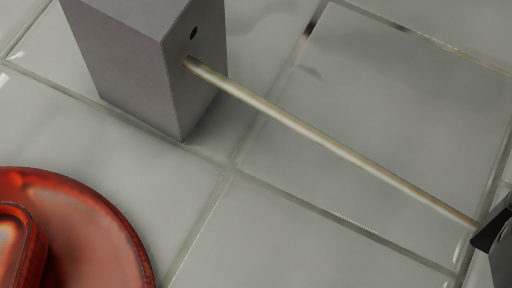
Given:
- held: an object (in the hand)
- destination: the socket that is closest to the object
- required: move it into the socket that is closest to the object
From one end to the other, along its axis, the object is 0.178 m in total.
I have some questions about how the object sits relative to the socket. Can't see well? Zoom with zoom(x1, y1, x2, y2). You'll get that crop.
zoom(150, 0, 300, 150)
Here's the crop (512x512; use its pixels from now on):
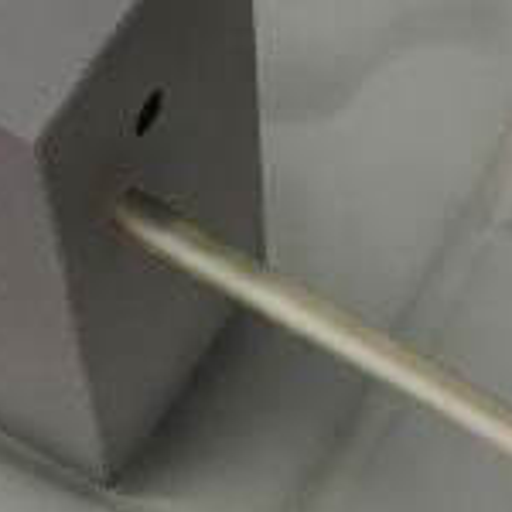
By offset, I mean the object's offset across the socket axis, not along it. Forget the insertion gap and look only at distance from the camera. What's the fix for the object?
Move it away from the camera.
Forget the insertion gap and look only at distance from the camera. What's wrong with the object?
Too close to the camera.
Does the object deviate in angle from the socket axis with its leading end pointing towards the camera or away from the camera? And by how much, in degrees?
towards, 4°
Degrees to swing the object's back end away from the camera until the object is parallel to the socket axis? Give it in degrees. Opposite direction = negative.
-4
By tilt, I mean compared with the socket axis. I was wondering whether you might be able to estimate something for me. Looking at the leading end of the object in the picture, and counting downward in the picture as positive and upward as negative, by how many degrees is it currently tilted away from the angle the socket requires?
-2°
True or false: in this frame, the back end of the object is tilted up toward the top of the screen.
False
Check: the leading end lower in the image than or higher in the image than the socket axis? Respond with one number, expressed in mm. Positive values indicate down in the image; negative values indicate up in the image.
10
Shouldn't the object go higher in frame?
Yes
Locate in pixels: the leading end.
[121, 206]
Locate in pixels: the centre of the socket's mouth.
[148, 113]
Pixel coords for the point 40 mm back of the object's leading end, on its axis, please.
[462, 403]
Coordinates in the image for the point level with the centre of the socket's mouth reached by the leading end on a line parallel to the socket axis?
[98, 194]
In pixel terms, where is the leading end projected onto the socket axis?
[171, 125]
